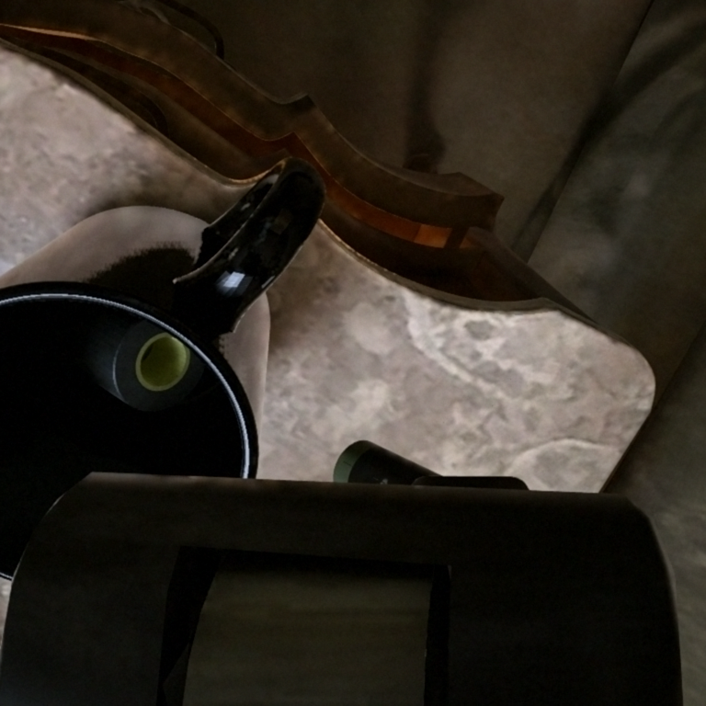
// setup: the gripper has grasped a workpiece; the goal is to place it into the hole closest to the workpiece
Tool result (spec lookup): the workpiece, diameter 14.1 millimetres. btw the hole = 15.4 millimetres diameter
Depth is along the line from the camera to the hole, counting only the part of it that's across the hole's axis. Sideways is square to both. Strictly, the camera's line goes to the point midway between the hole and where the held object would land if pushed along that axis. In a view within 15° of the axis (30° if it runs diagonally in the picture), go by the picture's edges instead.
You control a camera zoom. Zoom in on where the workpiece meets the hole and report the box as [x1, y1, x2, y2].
[90, 260, 480, 650]
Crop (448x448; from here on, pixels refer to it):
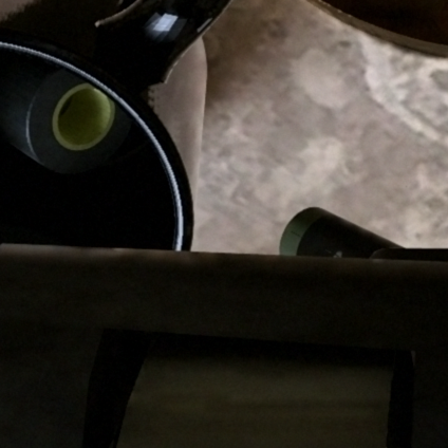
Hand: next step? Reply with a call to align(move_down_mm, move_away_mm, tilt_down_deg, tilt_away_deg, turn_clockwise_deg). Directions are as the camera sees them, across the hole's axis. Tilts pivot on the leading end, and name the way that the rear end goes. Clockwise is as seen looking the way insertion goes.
align(0.1, -3.6, 1, 9, 0)
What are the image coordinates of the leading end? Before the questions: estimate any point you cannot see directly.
(301, 237)
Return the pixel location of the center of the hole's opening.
(84, 116)
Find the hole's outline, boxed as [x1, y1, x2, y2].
[57, 88, 110, 145]
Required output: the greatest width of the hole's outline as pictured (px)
61
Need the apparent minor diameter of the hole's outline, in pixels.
48
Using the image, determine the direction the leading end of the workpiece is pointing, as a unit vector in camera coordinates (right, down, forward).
[-0.65, -0.22, 0.73]
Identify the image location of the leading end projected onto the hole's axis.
(292, 232)
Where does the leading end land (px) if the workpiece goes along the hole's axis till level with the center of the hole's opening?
(94, 122)
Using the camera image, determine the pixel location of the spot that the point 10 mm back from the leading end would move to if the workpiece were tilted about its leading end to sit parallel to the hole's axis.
(339, 258)
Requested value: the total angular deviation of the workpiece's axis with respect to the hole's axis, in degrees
8.7
